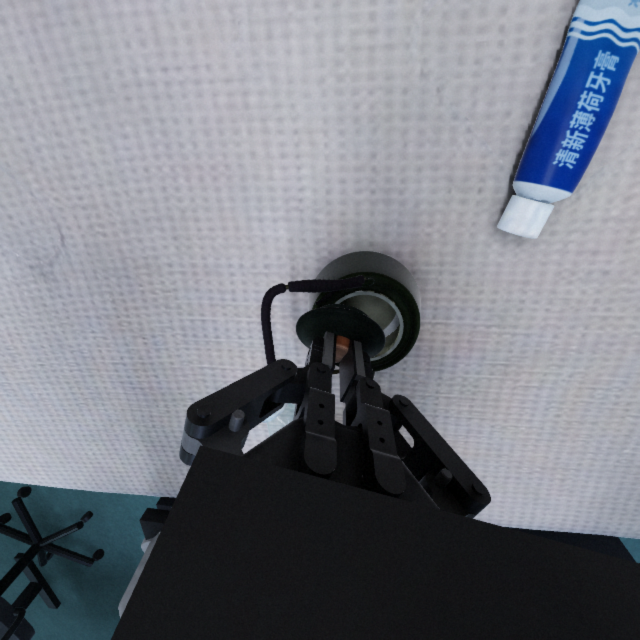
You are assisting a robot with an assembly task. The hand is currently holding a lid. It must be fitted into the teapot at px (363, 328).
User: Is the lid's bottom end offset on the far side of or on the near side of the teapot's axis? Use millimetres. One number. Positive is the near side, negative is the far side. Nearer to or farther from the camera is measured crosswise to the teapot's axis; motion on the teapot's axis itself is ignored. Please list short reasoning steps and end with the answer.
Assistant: Leading end at (342, 322), teapot at (363, 328)
Gap along the axis ≈ 17.2 mm
Pushed straight in, it lands at (343, 313)
Its miss has a component of 14.0 px to the near side
Scale that way ≈ 1.21 px/mm
Offset = 14.0 / 1.21 = 11.6 mm
Answer: 11.6
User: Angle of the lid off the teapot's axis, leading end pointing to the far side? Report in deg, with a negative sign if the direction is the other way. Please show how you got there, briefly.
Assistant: Leading end at (342, 322)
20 mm back along its center line: (337, 346)
If it were straight, that would be at (340, 335)
The difference has a component of 13.5 px to the far side
At about 1.35 px/mm, that's 13.5 / 1.35 = 10.0 mm
Its tail end leans asin(10.0 / 20) = 30° that way, so its leading end points to the near side
Answer: -30
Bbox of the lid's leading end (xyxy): [313, 303, 372, 339]
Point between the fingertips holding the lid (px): (338, 354)
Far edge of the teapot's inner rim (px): (361, 359)
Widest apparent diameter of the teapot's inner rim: 72 px
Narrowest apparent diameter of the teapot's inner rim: 63 px
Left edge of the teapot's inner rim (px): (328, 326)
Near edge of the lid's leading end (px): (340, 303)
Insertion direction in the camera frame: [0.12, -0.41, 0.91]
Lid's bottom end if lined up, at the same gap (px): (363, 338)
